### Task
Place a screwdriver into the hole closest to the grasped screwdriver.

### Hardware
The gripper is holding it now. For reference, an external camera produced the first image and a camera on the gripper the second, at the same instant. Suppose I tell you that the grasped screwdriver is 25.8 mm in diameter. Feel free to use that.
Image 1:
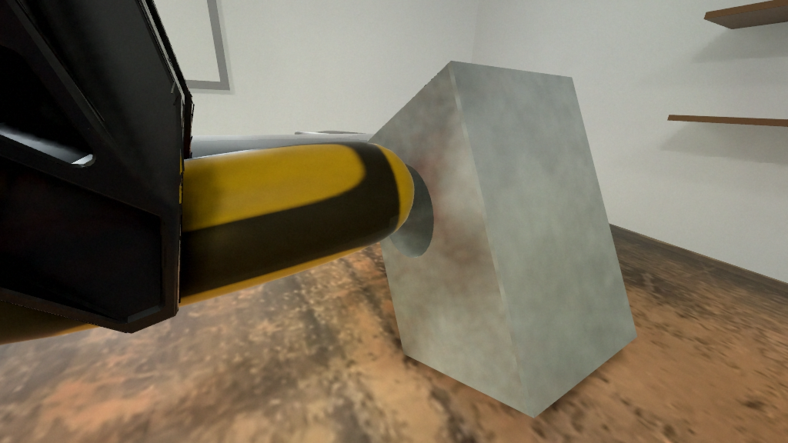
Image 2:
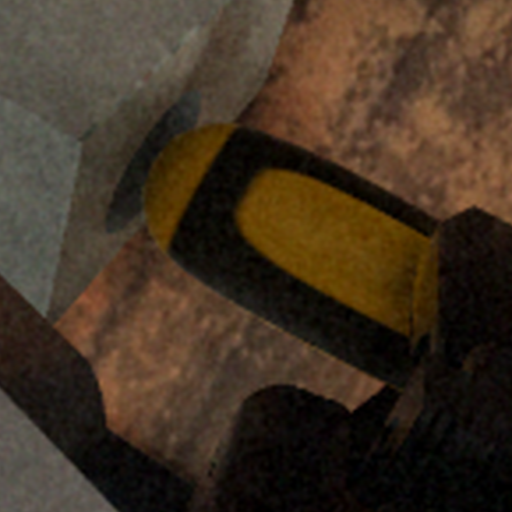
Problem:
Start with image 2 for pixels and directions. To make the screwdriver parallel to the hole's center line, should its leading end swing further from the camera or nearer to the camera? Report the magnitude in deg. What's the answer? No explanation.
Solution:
Further, 4°

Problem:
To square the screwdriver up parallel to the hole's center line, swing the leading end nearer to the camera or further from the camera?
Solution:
Further

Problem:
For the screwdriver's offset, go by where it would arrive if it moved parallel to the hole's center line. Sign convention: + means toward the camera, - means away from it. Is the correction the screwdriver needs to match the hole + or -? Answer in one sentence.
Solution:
The correction is -.

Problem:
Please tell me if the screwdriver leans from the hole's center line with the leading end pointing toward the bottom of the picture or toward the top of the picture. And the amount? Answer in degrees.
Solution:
Down, 2°

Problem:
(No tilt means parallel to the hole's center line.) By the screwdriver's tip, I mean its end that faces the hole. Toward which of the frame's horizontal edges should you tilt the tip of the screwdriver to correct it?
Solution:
Toward the top edge
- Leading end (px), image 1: [406, 184]
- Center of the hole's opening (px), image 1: [404, 211]
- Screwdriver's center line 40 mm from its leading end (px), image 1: [232, 222]
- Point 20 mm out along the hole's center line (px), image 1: [336, 223]
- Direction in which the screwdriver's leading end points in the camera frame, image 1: [0.85, -0.24, 0.46]
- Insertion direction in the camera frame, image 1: [0.86, -0.16, 0.49]
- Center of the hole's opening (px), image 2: [155, 161]
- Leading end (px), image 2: [153, 161]
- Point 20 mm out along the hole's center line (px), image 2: [260, 223]
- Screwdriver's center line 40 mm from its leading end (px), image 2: [384, 286]
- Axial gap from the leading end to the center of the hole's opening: 2.3 mm
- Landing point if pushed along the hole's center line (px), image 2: [141, 154]
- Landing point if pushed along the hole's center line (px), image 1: [413, 183]
